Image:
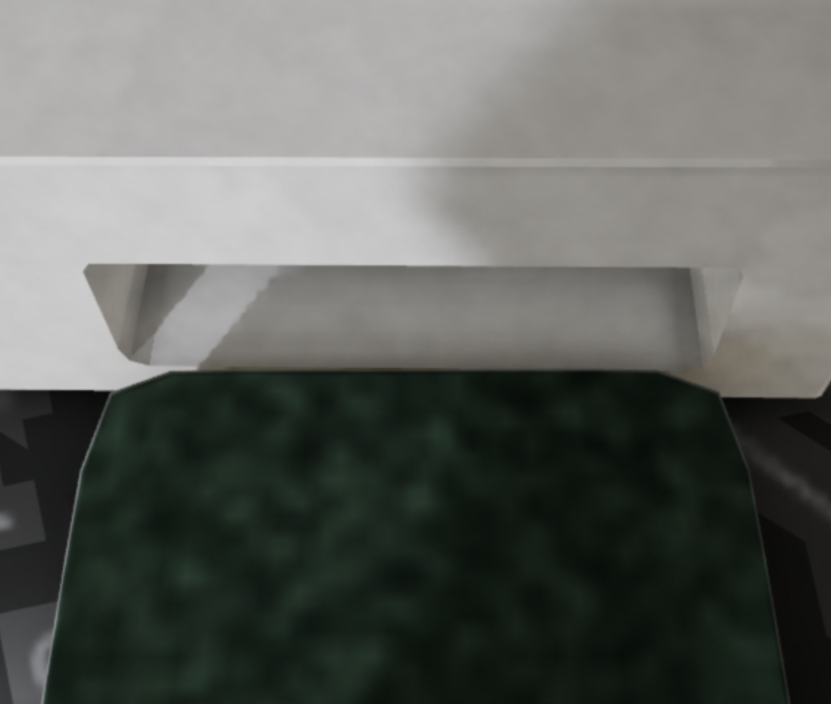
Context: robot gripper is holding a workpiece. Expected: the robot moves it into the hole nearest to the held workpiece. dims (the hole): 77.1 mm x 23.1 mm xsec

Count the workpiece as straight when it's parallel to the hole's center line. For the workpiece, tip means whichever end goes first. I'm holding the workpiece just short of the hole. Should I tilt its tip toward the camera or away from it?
Away from the camera.
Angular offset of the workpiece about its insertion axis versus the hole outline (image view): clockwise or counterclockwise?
clockwise
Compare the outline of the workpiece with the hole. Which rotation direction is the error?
Clockwise
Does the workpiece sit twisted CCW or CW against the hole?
It sits twisted 2° CW.
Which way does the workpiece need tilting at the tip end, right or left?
Right
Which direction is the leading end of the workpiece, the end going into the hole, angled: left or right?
left
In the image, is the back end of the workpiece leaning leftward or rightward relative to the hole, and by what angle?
Rightward, 2°
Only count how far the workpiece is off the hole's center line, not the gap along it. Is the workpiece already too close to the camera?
No
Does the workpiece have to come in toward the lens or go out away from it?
in
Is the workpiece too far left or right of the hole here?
right
